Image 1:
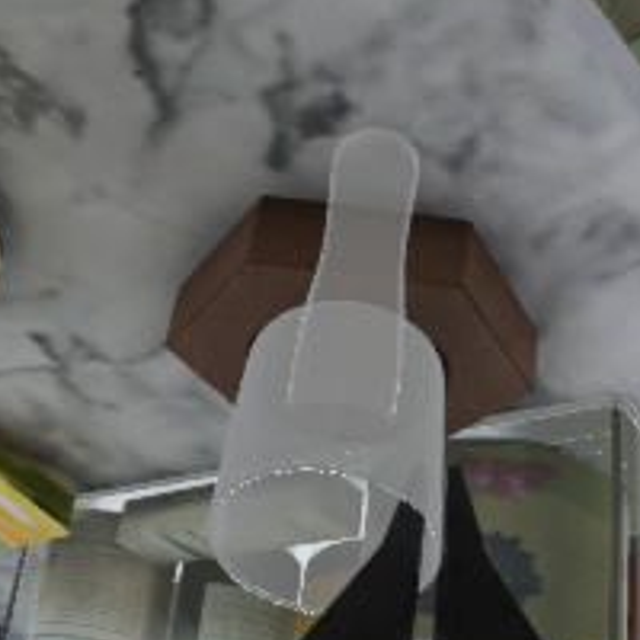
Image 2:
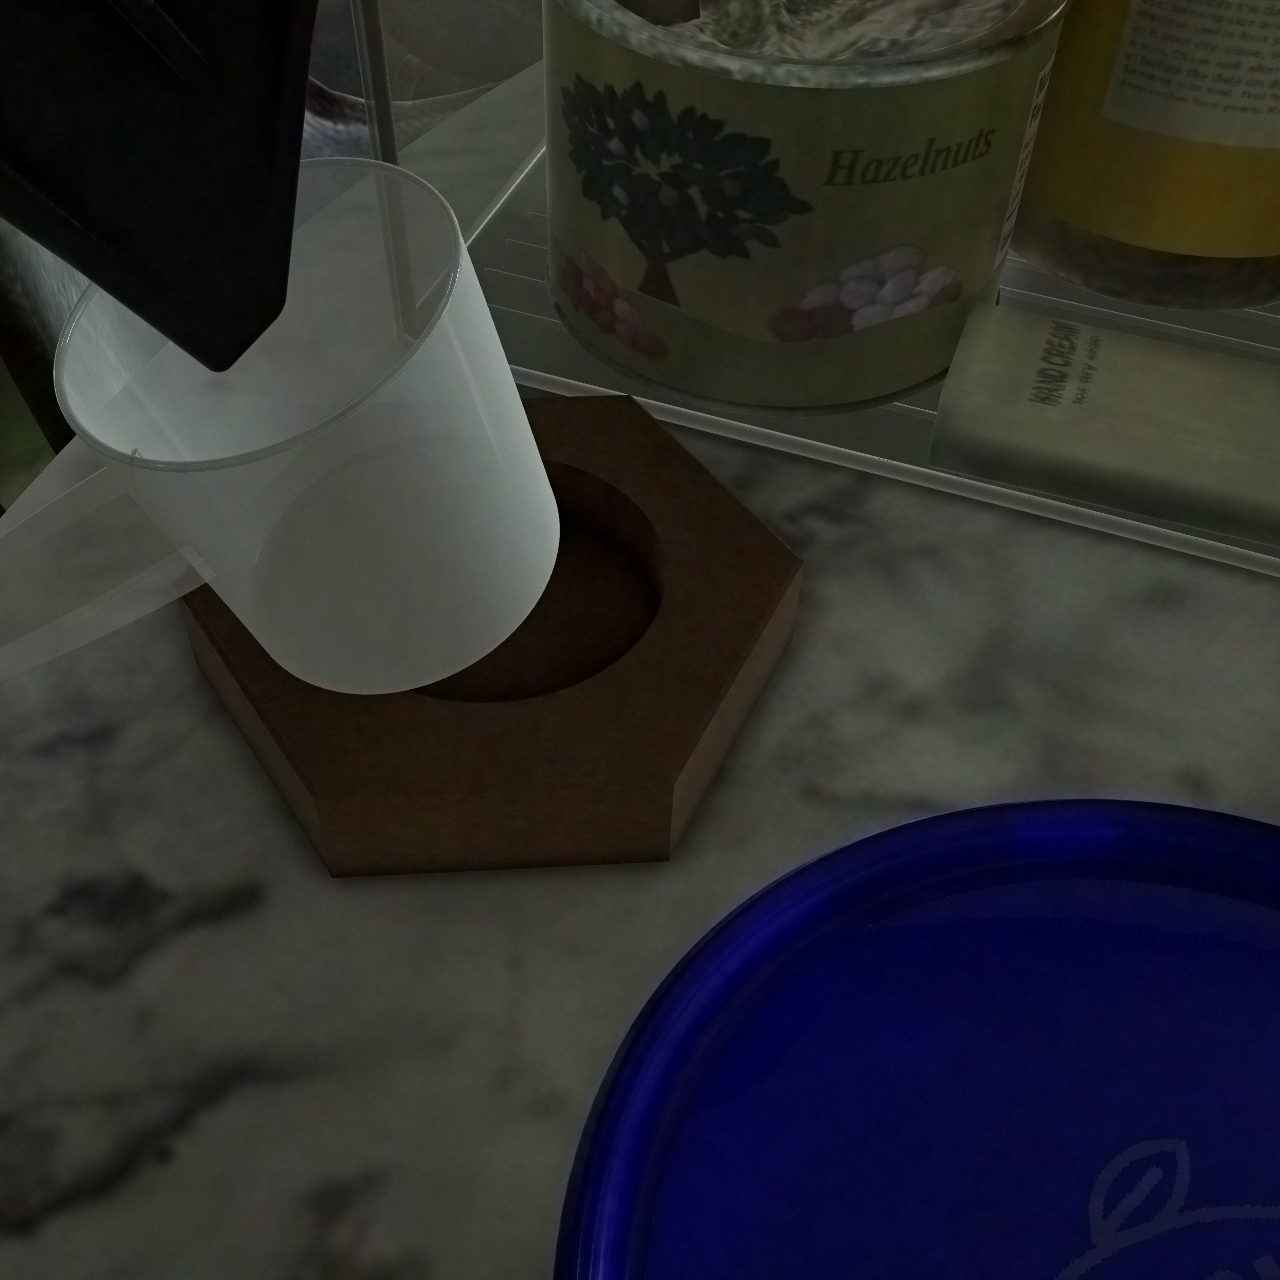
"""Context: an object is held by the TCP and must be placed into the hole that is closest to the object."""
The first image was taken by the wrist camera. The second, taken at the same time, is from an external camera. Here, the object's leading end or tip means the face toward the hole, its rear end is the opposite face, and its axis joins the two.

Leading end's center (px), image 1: [345, 372]
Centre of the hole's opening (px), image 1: [348, 369]
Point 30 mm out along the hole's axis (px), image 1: [331, 485]
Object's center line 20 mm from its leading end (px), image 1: [336, 439]
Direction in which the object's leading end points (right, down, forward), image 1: [0.03, -0.76, 0.64]
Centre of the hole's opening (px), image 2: [492, 569]
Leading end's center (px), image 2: [405, 561]
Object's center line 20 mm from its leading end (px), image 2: [351, 466]
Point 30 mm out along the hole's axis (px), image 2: [481, 403]
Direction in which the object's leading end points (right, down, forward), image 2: [0.21, 0.54, 0.81]
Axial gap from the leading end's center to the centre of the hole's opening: 8.5 mm
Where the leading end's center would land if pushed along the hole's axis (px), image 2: [411, 604]
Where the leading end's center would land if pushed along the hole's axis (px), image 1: [350, 340]

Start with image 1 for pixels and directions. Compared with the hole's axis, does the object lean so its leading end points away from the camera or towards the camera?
Away

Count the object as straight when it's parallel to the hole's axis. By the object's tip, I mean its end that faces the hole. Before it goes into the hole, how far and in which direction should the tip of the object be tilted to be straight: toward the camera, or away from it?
16° toward the camera

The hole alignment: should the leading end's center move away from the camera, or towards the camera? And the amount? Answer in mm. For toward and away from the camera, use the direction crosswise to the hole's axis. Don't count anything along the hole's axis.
13.0 mm away

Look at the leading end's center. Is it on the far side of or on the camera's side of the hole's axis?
Camera's side
